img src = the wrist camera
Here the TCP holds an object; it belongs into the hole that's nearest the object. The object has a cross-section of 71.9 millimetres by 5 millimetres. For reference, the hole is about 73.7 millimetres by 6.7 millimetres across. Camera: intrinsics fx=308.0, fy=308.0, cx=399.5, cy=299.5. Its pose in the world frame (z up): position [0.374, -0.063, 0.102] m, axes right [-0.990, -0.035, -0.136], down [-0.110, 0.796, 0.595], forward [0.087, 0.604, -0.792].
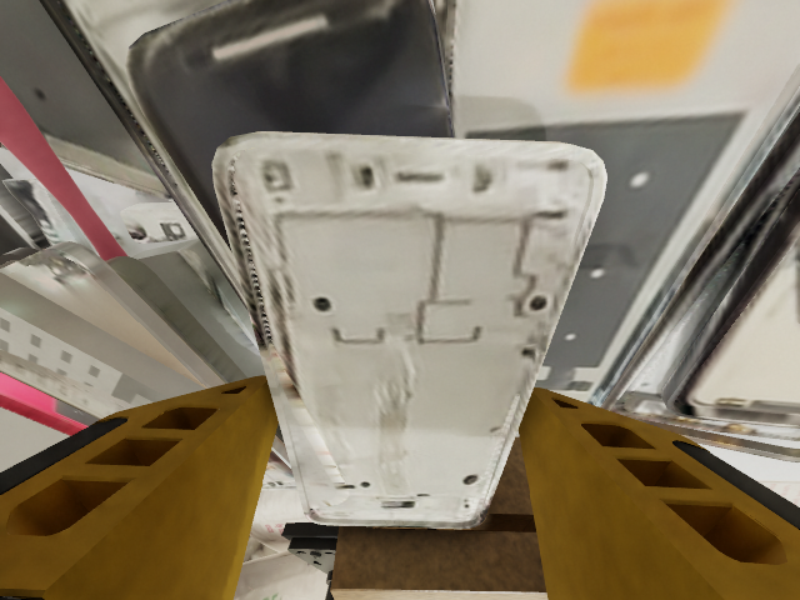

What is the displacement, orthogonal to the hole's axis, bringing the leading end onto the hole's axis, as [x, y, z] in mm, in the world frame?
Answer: [-27.2, 0.0, -6.3]

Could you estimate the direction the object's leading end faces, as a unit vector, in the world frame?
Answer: [-0.02, 1.00, 0.09]

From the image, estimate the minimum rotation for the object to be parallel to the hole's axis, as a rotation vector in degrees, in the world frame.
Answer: [-5, 0, -1]

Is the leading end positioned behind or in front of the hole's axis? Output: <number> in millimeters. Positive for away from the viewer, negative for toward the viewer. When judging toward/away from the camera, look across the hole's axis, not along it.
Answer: -11.5

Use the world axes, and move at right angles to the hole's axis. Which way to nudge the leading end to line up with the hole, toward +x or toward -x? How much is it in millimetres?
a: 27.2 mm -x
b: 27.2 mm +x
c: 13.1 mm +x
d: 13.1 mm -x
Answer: a

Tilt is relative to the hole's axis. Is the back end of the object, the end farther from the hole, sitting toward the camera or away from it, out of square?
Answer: Away from it

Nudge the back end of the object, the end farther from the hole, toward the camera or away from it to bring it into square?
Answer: Toward the camera

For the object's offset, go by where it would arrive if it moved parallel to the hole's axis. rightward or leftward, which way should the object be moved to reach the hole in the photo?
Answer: rightward

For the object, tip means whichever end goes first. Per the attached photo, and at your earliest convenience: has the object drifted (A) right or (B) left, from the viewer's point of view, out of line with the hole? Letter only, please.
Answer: B

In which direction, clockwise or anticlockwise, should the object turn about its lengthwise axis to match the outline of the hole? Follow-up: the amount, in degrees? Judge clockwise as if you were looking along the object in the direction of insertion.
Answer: 0°

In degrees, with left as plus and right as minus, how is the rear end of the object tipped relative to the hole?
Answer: +2°

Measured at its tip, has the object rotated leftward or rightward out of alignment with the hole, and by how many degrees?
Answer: Rightward, 2°
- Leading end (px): (394, 520)
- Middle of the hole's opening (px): (456, 521)
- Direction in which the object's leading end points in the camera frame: [-0.03, 0.85, 0.53]
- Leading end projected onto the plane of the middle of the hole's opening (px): (393, 527)
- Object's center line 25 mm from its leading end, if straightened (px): (395, 495)
